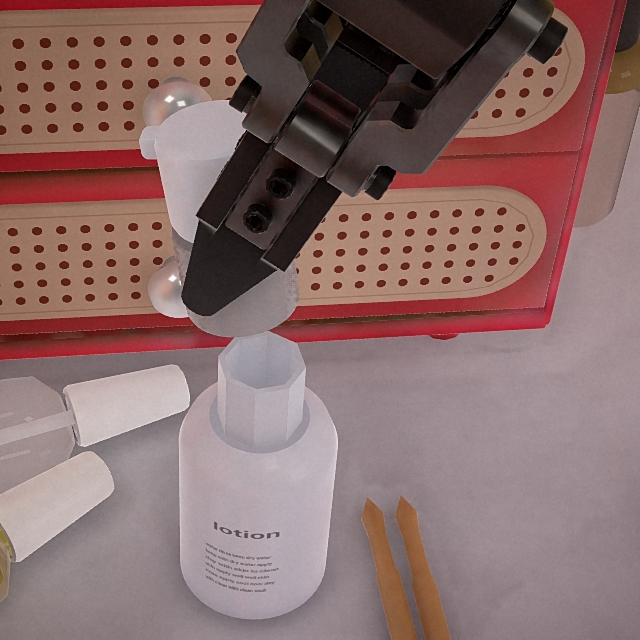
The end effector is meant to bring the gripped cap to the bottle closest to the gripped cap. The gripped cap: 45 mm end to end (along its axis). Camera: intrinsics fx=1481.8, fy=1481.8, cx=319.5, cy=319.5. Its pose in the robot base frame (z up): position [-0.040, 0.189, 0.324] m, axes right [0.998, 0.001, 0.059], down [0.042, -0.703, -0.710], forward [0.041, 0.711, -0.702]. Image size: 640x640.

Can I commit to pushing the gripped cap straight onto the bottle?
Not yet. Tilt the gripped cap's top 10 degrees right and 6 degrees to the near side, pivoting on its lower end. Move the gripped cap 4.6 mm right and 2.0 mm to the far side. Then guide it straight on.

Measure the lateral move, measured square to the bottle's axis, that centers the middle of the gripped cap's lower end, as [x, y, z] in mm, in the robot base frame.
[4.6, 2.0, 0.0]

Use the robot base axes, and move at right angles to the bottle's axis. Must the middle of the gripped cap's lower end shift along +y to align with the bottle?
yes

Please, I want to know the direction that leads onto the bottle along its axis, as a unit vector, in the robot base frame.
[0.00, 0.00, -1.00]

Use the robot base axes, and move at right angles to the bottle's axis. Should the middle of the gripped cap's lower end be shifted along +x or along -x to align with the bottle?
+x

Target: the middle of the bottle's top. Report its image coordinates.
(262, 361)

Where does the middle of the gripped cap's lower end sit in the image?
(243, 303)

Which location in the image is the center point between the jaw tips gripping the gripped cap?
(213, 275)

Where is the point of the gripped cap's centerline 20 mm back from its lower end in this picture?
(230, 228)

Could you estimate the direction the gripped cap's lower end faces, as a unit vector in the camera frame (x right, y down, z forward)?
[0.11, 0.78, 0.62]

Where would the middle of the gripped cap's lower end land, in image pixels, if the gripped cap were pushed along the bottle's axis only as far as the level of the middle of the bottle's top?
(241, 367)
